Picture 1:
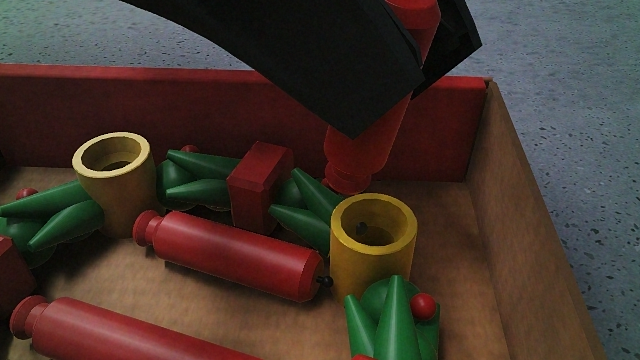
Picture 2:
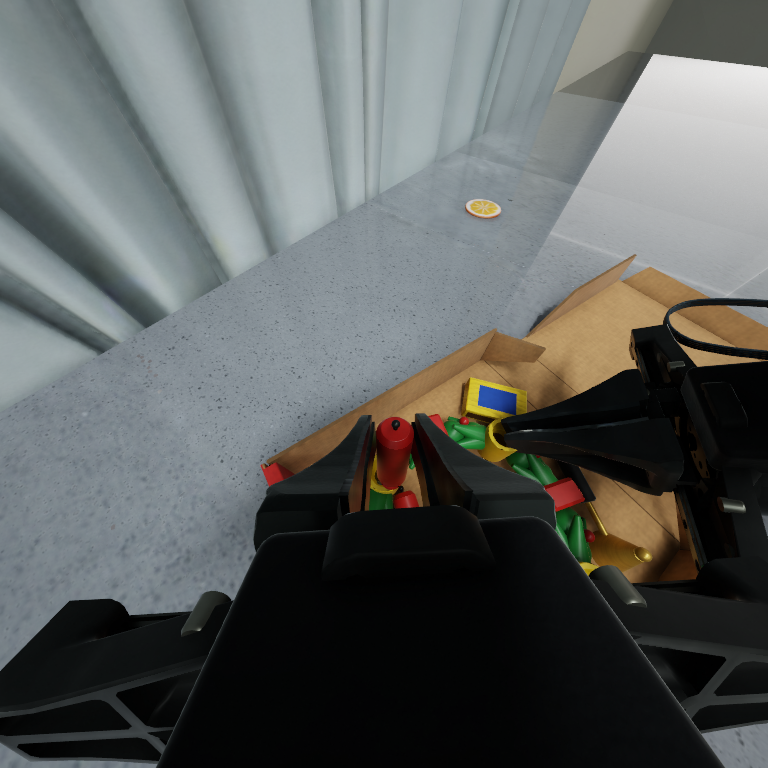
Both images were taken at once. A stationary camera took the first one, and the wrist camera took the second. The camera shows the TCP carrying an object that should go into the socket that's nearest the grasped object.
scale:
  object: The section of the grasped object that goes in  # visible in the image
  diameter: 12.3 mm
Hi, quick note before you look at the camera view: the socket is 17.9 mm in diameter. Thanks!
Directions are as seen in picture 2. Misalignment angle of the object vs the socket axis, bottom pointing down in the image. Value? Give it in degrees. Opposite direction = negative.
12.1
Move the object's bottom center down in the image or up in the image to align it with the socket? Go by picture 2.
up
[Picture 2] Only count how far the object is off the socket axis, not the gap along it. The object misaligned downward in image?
Yes
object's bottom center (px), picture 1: (346, 179)
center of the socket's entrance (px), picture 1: (374, 221)
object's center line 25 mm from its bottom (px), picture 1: (369, 105)
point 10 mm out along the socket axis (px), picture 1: (376, 194)
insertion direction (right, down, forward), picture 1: [0.00, 0.76, 0.65]
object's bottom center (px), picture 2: (391, 480)
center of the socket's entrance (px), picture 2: (384, 471)
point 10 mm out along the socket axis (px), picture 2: (384, 467)
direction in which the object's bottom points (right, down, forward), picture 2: [-0.01, 0.68, 0.73]
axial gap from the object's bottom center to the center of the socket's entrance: 13.7 mm
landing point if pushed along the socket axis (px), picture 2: (389, 484)
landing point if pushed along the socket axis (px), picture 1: (344, 216)
